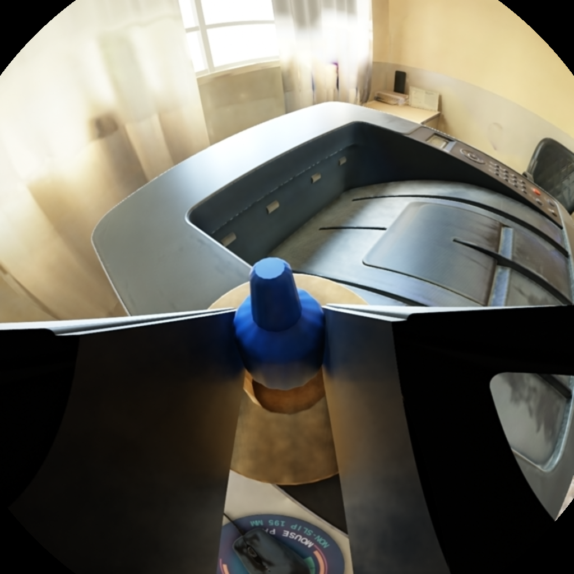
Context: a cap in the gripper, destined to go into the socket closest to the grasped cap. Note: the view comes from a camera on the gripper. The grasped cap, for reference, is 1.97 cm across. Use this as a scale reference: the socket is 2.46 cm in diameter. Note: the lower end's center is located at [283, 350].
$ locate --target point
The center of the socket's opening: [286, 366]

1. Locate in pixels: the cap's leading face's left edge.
[242, 359]

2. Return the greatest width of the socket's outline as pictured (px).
95

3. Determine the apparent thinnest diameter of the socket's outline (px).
88

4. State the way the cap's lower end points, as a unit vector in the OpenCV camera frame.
[0.06, 0.65, 0.76]

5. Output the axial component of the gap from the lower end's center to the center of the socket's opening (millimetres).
6.5

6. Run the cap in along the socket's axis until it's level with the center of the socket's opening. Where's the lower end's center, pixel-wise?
[285, 358]

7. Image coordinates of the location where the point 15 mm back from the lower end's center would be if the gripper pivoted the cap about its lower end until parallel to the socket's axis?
[276, 323]

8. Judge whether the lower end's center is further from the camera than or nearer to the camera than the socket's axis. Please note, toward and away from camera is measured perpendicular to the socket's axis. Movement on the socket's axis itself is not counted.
Further

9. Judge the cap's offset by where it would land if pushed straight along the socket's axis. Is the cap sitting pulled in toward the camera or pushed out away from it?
Pushed out away from the camera, 2.3 mm.

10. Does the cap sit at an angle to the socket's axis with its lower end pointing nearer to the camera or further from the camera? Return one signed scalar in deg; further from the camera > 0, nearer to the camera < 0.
-5

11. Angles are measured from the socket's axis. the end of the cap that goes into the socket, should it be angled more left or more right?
right

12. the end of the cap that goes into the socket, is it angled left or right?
left
